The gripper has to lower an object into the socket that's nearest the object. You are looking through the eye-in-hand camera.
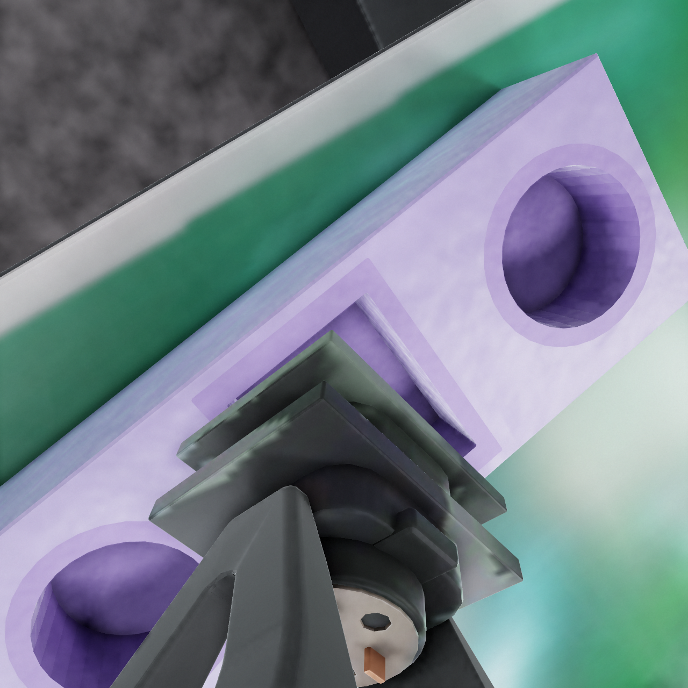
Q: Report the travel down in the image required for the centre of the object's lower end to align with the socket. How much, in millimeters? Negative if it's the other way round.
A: 2.7
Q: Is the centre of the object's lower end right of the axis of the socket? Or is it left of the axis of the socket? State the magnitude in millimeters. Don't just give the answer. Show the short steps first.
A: Leading end at (344, 470), socket at (361, 427)
Gap along the axis ≈ 29.0 mm
Pushed straight in, it lands at (311, 422)
Its miss has a component of 49.9 px left
Scale that way ≈ 3.85 px/mm
Offset = 49.9 / 3.85 = 13.0 mm
Final answer: 13.0 mm left
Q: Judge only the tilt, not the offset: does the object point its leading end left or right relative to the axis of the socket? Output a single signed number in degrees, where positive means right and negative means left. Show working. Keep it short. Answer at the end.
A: Leading end at (344, 470)
20 mm back along its center line: (338, 553)
If it were straight, that would be at (378, 519)
The difference has a component of 36.4 px left
At about 5.68 px/mm, that's 36.4 / 5.68 = 6.4 mm
Its back end leans asin(6.4 / 20) = 19° that way, so its leading end points right
Final answer: 19
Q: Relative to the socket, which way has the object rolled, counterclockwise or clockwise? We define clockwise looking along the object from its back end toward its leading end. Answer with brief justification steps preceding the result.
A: Across its leading end, its midline runs from (250, 389) to (424, 538)
Matched to the socket, that would run from (264, 380) to (411, 544)
So it's rolled about 8° counterclockwise
Final answer: Counterclockwise
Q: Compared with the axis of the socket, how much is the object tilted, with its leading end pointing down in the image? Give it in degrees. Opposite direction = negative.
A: -19
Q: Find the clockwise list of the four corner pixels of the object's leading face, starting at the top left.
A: (180, 442), (332, 327), (505, 497), (353, 575)
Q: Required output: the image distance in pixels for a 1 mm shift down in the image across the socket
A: 3.7
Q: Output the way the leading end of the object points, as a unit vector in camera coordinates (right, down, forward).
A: [0.06, -0.53, 0.85]
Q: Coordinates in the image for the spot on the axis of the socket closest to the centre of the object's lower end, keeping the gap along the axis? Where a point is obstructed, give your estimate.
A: (404, 475)
